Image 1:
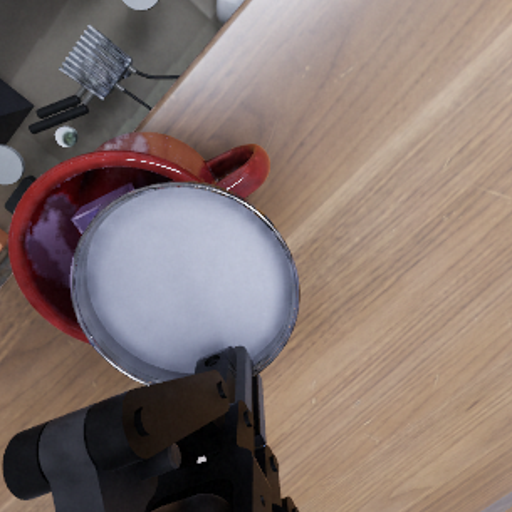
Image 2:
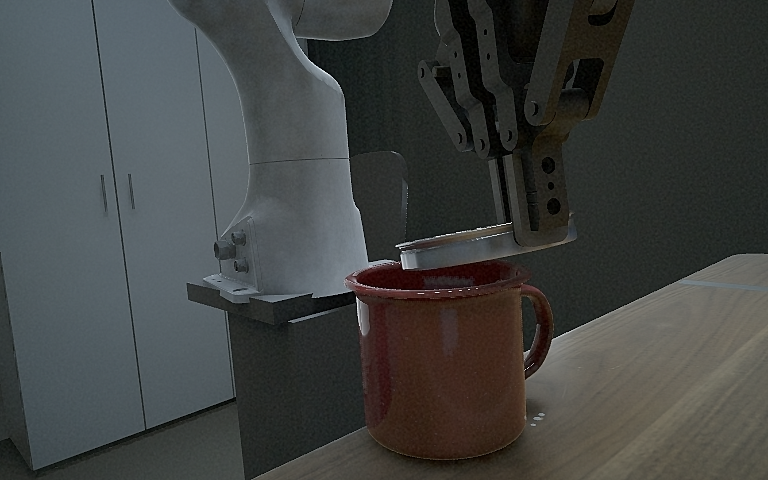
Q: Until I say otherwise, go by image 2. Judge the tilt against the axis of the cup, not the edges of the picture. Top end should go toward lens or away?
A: toward

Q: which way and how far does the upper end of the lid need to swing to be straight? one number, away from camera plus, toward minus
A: -6°

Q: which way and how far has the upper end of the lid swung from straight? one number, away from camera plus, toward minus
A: +6°

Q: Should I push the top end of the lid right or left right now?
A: Right

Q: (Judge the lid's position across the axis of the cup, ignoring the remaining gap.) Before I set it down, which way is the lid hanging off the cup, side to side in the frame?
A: Right

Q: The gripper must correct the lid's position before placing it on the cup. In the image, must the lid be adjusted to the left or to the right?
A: To the left

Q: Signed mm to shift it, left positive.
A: 26 mm

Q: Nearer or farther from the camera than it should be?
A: nearer

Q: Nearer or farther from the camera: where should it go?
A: farther

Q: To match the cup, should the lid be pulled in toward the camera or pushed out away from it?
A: Pushed out
